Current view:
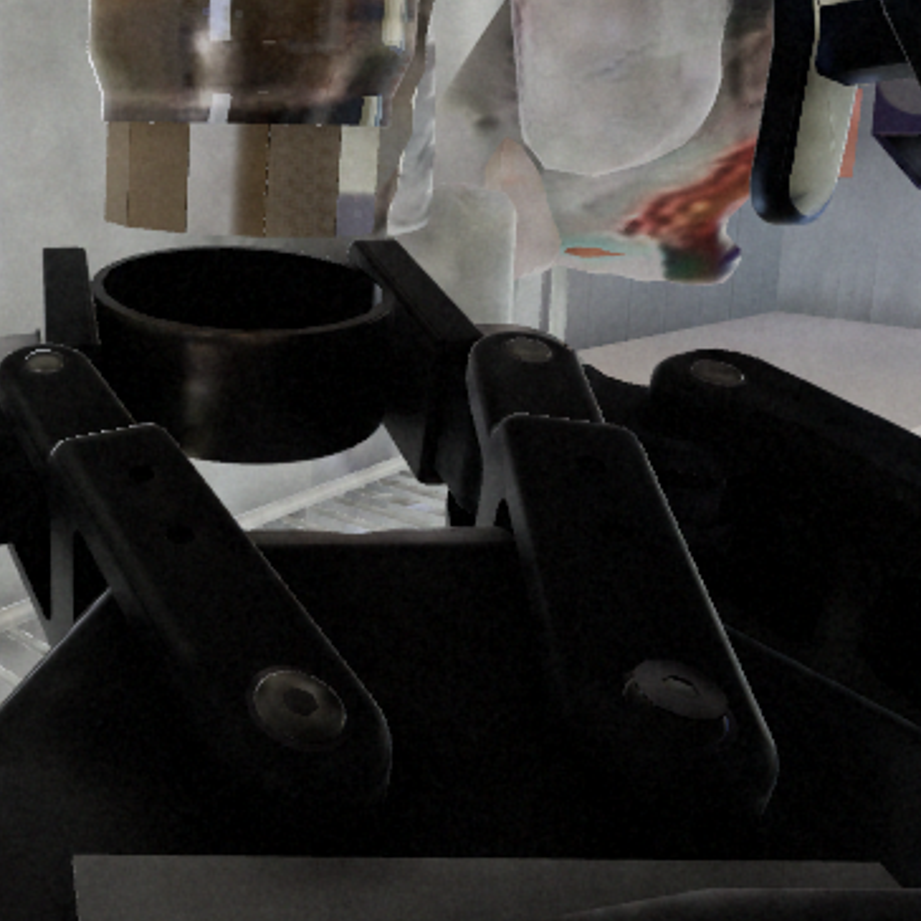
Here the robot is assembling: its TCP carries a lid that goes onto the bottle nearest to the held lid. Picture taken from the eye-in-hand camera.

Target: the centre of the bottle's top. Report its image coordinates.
(236, 224)

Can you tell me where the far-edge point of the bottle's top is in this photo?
(237, 215)

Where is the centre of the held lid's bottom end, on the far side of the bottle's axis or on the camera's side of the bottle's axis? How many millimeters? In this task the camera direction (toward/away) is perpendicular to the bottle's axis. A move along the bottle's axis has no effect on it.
Can't tell exactly from this view: probably between 13 mm to the camera's side and 7 mm to the far side. A closer look or another angle would help.

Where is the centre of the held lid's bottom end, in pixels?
(237, 284)

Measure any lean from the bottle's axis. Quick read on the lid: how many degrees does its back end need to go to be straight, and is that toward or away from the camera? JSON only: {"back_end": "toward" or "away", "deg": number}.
{"back_end": "toward", "deg": 10}

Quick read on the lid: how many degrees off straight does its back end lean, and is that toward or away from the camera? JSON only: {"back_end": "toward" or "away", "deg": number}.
{"back_end": "away", "deg": 10}

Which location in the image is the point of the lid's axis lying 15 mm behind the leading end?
(233, 377)

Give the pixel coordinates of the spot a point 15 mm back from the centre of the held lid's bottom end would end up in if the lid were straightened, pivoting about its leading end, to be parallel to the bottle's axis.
(233, 382)

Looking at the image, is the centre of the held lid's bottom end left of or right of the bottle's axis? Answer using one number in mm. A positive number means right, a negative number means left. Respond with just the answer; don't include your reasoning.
1

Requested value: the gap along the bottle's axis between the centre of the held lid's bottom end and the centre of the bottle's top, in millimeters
9 mm

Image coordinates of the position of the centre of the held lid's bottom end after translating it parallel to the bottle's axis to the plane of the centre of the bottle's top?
(240, 224)

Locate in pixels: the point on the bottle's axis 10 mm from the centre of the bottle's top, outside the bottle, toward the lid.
(233, 291)

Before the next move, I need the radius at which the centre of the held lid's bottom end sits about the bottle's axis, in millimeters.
1 mm
